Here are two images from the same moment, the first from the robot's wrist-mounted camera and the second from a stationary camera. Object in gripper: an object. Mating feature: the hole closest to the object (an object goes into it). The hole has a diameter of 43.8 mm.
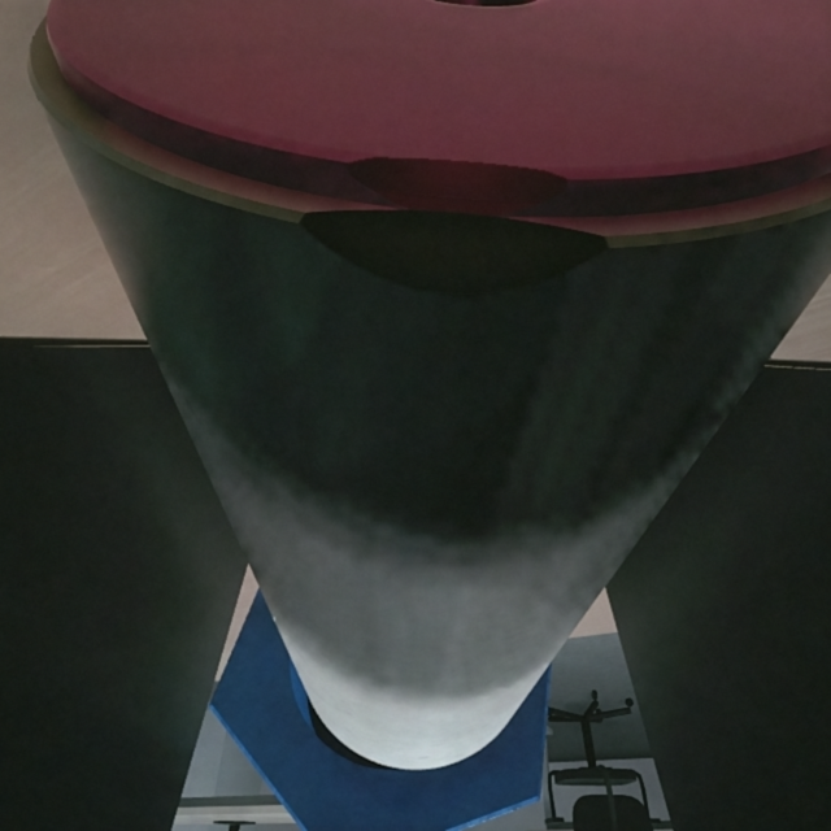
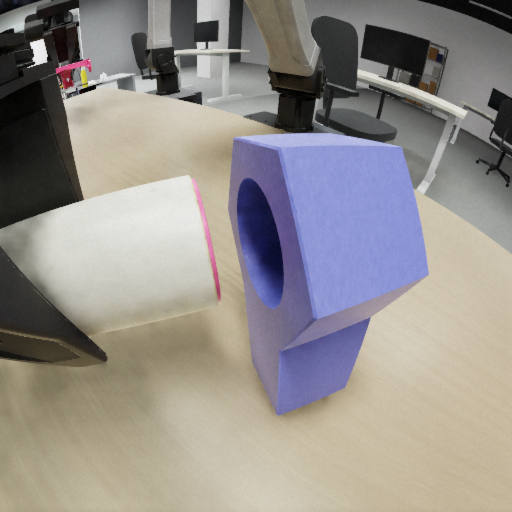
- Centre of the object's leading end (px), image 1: (415, 637)
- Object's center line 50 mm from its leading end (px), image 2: (64, 274)
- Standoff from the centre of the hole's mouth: 15.9 mm
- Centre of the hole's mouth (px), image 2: (255, 244)
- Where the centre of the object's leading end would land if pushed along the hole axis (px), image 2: (252, 230)
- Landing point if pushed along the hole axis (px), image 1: (413, 660)
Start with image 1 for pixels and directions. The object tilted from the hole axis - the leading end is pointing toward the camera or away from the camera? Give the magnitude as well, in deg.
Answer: Toward, 2 degrees
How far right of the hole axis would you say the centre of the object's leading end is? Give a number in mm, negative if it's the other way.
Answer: 4.3
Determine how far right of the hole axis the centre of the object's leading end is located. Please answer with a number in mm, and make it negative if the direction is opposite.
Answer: 4.3
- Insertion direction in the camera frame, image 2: [0.94, -0.21, 0.27]
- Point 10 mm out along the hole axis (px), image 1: (393, 634)
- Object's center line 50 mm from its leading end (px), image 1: (427, 499)
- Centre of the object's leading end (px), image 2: (205, 240)
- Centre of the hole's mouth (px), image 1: (393, 649)
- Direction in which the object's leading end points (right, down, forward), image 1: [-0.03, 0.64, 0.77]
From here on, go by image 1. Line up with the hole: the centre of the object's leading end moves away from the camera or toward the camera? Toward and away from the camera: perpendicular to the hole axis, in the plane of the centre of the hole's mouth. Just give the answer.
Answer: Away
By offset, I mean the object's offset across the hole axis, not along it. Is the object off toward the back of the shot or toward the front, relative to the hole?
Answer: Toward the front
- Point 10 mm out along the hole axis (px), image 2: (226, 250)
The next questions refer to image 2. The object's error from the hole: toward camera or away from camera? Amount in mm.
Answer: Away from camera, 1.5 mm.
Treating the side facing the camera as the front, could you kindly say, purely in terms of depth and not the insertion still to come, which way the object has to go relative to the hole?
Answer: Toward the front
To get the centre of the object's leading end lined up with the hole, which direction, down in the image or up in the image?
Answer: Down
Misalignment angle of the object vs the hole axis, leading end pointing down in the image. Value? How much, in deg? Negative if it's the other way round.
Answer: -1
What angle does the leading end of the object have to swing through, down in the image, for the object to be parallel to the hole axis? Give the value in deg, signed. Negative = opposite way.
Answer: 1
